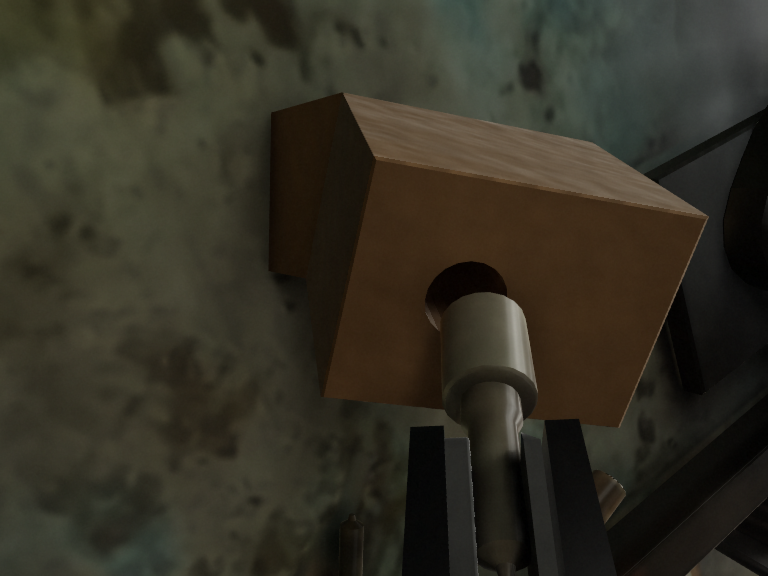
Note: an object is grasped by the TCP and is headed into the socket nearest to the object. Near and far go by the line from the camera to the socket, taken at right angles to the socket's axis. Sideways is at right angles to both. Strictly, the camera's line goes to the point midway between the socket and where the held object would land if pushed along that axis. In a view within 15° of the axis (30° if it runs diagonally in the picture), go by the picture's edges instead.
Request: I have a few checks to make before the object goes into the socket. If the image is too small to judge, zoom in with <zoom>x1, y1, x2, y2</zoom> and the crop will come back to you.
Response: <zoom>300, 126, 750, 576</zoom>
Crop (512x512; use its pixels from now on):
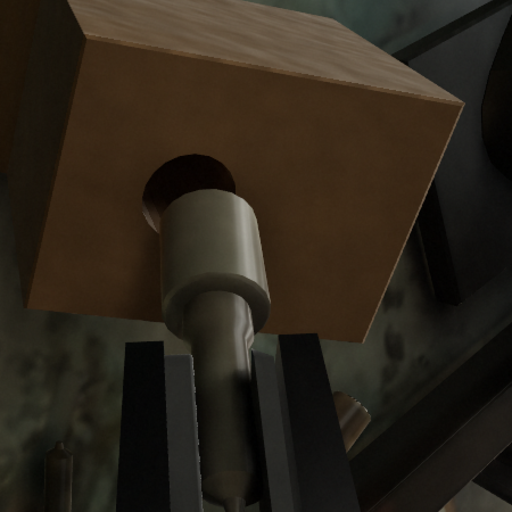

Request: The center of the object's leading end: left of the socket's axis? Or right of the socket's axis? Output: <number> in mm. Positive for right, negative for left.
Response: 0.4

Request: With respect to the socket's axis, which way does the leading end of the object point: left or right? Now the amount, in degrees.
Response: 15 deg right

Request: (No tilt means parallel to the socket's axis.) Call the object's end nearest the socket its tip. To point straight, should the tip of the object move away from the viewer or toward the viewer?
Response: away
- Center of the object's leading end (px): (207, 225)
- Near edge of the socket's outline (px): (168, 160)
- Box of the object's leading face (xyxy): [159, 187, 256, 260]
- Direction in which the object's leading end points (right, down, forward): [0.04, -0.61, 0.79]
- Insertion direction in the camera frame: [-0.15, -0.43, 0.89]

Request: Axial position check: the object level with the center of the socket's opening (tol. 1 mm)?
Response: No
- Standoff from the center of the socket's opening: 8.6 mm
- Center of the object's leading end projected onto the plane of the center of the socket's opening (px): (192, 198)
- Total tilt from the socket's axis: 16 deg
